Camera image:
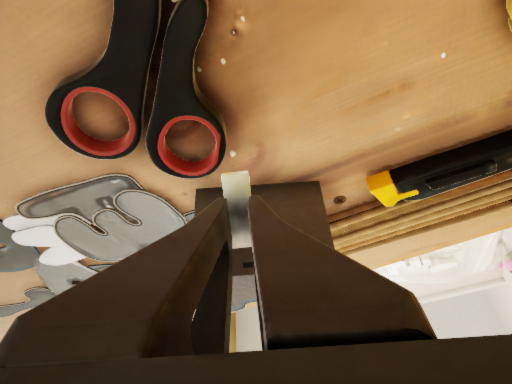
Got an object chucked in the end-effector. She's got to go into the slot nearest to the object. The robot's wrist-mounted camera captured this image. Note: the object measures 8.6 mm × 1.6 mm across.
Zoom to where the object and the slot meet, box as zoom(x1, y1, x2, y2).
zoom(150, 140, 350, 340)
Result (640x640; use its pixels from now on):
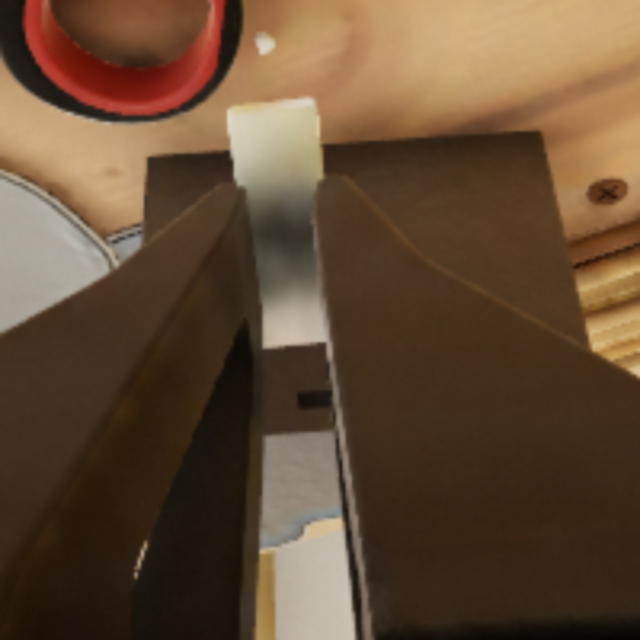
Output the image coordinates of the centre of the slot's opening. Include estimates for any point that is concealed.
(334, 398)
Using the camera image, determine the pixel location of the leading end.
(300, 341)
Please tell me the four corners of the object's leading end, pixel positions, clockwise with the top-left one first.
(260, 338), (339, 332), (340, 343), (259, 349)
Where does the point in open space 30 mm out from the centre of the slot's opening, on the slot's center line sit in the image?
(323, 257)
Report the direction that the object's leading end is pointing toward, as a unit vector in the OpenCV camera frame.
[0.08, 0.81, 0.58]
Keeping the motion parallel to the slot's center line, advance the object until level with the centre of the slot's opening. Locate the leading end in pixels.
(313, 459)
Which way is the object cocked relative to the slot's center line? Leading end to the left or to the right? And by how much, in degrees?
1° right
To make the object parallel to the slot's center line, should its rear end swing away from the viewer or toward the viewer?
toward
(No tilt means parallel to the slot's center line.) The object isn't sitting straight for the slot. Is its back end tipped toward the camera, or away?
Away
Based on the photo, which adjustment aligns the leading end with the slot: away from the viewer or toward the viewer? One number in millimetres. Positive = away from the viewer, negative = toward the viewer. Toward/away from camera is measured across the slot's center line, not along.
8.2
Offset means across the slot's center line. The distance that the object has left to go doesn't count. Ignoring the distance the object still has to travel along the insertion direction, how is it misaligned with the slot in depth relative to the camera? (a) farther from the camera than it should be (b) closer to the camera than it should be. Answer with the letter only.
b
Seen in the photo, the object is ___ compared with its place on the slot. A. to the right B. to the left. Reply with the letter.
B
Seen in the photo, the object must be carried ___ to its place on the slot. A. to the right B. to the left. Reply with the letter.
A
